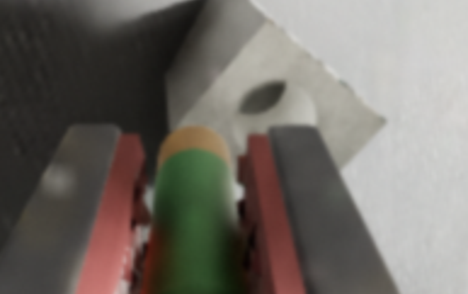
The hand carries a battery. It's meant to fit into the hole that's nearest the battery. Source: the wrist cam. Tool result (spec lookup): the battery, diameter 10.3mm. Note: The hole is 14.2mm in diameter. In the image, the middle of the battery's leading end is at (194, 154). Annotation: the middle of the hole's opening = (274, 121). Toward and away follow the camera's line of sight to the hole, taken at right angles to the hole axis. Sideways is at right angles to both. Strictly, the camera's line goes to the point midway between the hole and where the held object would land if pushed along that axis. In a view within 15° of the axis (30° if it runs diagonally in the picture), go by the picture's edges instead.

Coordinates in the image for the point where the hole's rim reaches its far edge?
(286, 158)

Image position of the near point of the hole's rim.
(261, 83)

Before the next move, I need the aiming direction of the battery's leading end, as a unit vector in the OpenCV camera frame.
[0.01, -0.34, 0.94]

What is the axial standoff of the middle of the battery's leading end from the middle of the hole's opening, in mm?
14.6

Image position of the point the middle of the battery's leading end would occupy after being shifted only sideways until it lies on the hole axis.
(291, 152)

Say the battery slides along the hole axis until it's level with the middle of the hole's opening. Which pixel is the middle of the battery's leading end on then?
(189, 123)

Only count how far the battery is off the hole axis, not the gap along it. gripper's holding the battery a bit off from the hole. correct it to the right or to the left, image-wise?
to the right

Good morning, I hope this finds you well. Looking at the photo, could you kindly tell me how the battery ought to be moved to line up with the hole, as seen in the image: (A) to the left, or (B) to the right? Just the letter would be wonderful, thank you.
B

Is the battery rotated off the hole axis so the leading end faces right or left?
Right

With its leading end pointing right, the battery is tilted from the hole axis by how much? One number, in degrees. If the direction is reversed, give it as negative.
3

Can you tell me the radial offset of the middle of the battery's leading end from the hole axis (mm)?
14.3
